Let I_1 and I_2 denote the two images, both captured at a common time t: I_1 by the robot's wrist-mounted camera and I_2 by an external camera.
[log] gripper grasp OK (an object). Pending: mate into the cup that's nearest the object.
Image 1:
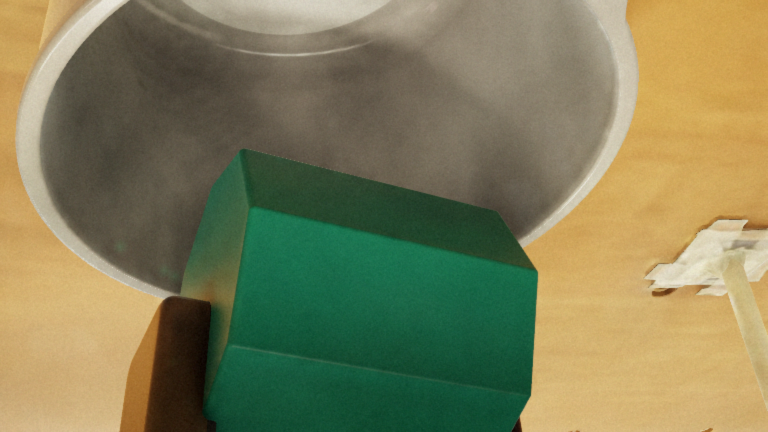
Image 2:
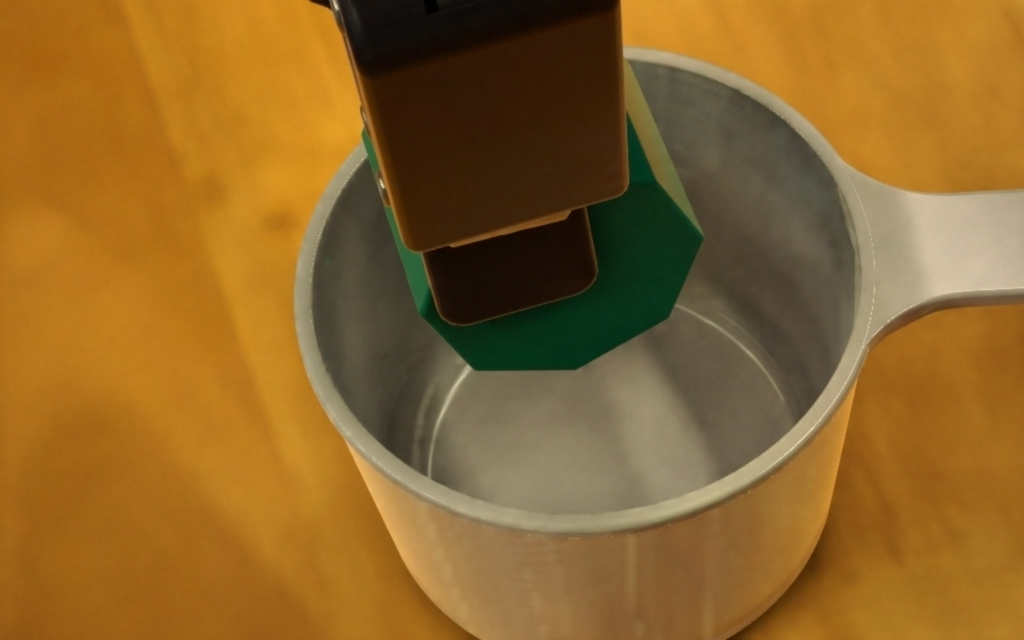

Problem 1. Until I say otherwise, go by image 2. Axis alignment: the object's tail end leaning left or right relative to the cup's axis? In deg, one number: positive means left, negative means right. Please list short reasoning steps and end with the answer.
Leading end at (586,254)
10 mm back along its center line: (556,217)
If it were straight, that would be at (582,214)
The difference has a component of 25.9 px left
At about 6.99 px/mm, that's 25.9 / 6.99 = 3.7 mm
Its tail end leans asin(3.7 / 10) = 22° that way, so its leading end points right
=> +22

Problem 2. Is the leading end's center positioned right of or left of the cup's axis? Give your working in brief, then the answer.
Leading end at (586,254), cup at (584,272)
Gap along the axis ≈ 6.0 mm
Pushed straight in, it lands at (589,276)
Its miss has a component of 4.8 px right
Scale that way ≈ 6.77 px/mm
Offset = 4.8 / 6.77 = 0.7 mm
=> right

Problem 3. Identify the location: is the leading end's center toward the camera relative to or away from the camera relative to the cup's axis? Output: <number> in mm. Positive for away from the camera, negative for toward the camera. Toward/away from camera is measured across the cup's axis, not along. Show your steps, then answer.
Image 2: leading end at (586,254), cup at (584,272)
Image 1: leading end at (355,197), cup at (341,165)
Let g be the gap along the axis, d the offset away from image 2's camera, and s the offset to the right in image 2
s ≈ 0.7 mm
In image 2 it looks 2.7 mm out along the axis: 0.56 g + 0.83 d = 2.7
In image 1 it looks 4.7 mm out along the axis: 0.79 g - 0.39 d - 0.48 s = 4.7
Solving: g = 6.0 mm, d = -0.8 mm
=> -0.8
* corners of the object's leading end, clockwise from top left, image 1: (243,142), (506,208), (444,240), (209,186)
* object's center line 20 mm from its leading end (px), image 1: (339,338)
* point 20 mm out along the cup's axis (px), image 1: (363,284)
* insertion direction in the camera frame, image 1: [-0.17, -0.81, 0.56]
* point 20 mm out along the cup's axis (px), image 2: (574,193)
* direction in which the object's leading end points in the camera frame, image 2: [0.45, 0.51, 0.73]
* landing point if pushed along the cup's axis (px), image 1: (349,164)

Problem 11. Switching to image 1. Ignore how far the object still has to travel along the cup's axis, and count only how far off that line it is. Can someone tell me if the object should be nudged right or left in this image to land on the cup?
It should be nudged left.
